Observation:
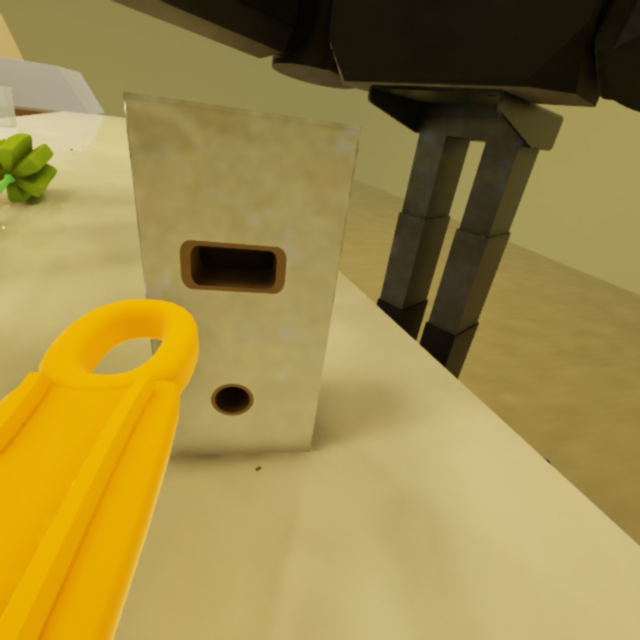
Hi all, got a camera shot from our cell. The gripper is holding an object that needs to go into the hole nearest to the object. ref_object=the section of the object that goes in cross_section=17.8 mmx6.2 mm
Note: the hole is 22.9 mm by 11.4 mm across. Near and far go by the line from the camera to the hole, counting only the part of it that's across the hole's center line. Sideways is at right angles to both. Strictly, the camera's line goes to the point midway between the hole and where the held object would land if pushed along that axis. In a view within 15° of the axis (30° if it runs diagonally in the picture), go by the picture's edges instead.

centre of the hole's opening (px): [234, 268]
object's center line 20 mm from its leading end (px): [105, 393]
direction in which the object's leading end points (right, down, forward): [-0.10, -0.51, 0.85]
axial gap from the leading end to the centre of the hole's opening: 39 mm
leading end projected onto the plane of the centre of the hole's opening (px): [193, 242]
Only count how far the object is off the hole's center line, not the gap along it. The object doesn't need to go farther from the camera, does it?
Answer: Yes, it does.
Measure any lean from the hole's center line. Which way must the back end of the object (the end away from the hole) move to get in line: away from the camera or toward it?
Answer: Toward it
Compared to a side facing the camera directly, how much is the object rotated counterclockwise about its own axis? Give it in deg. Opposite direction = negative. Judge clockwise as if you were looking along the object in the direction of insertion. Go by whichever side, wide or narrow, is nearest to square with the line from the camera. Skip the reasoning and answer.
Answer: 30
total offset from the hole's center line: 12 mm
